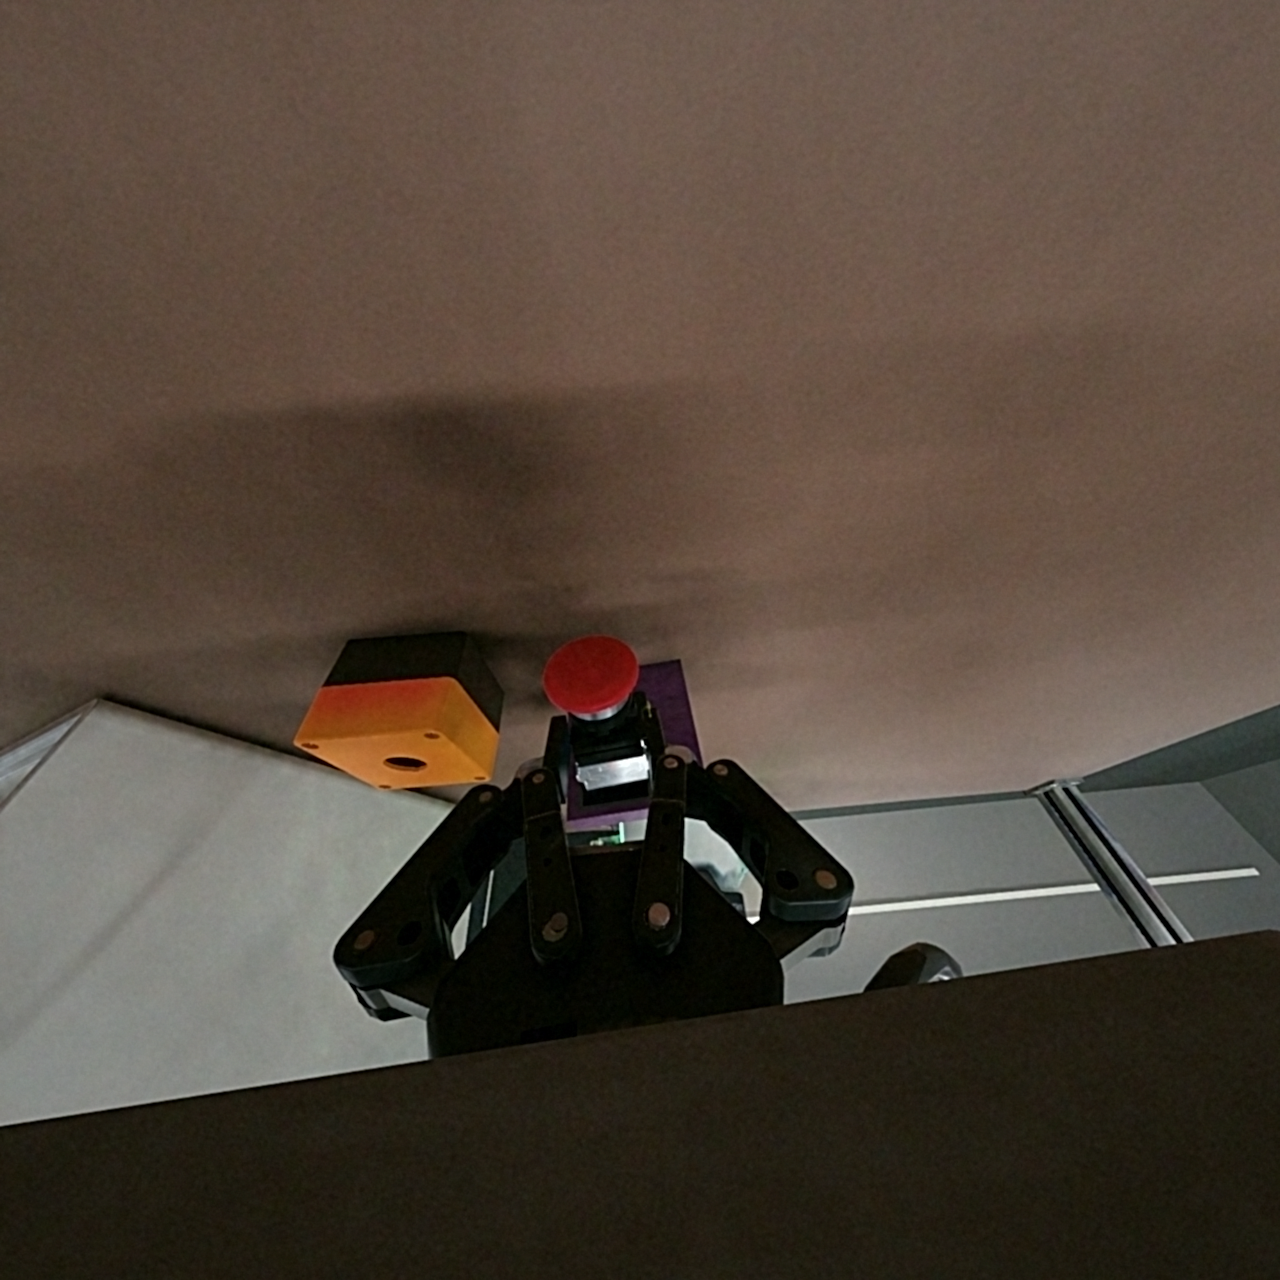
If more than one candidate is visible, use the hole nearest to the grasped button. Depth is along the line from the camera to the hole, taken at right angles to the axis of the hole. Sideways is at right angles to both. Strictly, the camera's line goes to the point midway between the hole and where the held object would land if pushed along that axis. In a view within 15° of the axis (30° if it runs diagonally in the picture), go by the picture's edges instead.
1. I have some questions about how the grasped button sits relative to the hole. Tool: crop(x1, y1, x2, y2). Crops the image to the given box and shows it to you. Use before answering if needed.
crop(500, 590, 750, 840)
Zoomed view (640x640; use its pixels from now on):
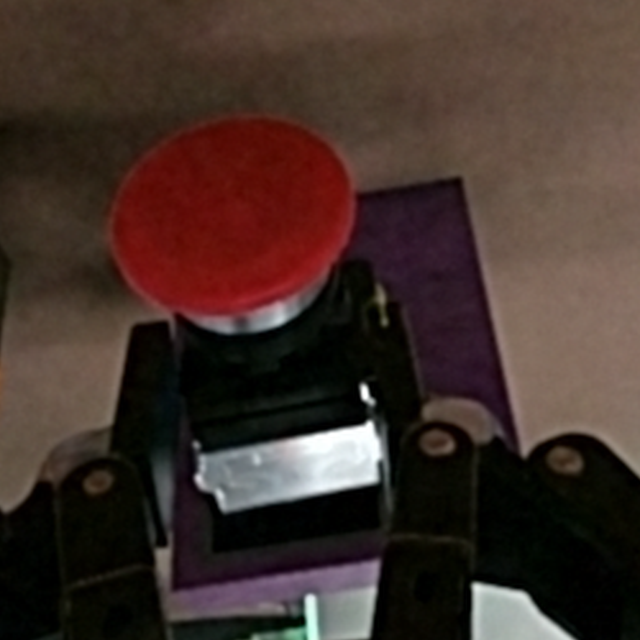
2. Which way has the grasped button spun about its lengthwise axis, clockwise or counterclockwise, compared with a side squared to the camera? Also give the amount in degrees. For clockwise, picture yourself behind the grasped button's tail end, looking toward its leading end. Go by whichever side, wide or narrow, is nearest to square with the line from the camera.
8° clockwise
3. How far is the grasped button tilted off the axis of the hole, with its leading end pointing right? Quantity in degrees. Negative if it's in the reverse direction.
-7
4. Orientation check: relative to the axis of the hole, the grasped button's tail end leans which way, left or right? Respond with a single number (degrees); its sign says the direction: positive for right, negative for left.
7
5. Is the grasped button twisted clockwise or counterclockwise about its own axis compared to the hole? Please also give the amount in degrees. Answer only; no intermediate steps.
3° counterclockwise
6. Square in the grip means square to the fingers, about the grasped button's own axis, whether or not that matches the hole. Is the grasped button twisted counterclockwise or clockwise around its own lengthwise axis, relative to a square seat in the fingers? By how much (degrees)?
3° counterclockwise
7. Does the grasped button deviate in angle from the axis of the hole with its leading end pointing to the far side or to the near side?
near side
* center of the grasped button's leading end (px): x=295, y=437
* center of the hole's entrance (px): x=291, y=473
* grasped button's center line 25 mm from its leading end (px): x=278, y=375
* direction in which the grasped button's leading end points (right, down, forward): [0.09, 0.71, 0.70]
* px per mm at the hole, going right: 4.5
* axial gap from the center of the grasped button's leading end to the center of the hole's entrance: 19.0 mm
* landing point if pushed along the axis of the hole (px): x=311, y=466
